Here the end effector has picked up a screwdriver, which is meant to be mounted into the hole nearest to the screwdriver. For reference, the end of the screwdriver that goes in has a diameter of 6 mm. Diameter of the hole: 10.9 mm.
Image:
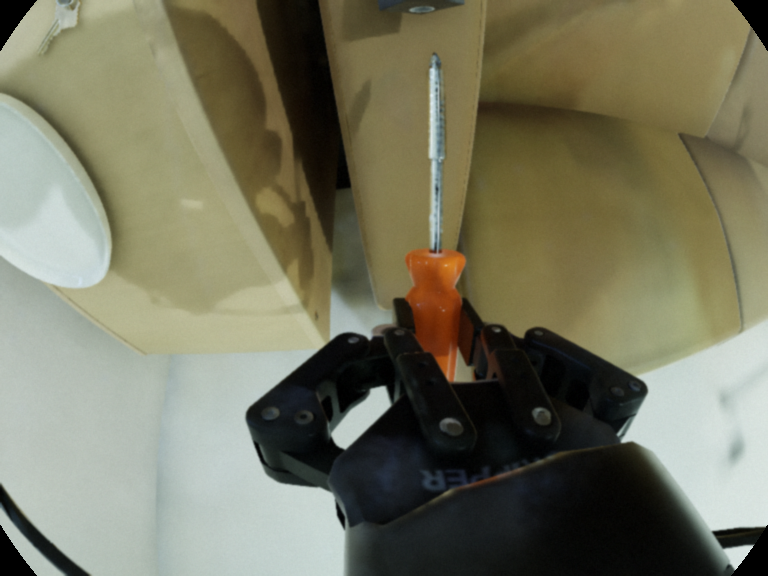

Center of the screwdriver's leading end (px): (434, 52)
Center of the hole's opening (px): (422, 9)
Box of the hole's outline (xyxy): [411, 7, 432, 11]
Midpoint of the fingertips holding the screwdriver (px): (429, 312)
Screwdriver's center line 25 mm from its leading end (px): (435, 96)
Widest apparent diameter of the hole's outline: 21 px
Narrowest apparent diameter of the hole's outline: 4 px
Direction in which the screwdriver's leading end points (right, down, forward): [-0.01, -0.96, -0.29]
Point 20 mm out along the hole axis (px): (425, 43)
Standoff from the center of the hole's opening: 26 mm
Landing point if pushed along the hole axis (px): (429, 5)
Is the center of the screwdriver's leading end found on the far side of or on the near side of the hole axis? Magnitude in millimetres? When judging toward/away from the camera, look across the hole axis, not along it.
Unclear from this view: probably between 16 mm to the near side and 5 mm to the near side. A closer look or another angle would help.
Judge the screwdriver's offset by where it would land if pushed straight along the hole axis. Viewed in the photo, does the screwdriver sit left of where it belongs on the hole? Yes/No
No
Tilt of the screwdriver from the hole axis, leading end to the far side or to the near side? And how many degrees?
20 degrees to the far side
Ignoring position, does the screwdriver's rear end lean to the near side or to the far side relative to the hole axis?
Near side
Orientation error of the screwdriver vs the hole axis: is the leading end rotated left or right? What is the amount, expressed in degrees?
3 degrees right
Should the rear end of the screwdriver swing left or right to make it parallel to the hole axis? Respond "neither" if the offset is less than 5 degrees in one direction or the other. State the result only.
neither
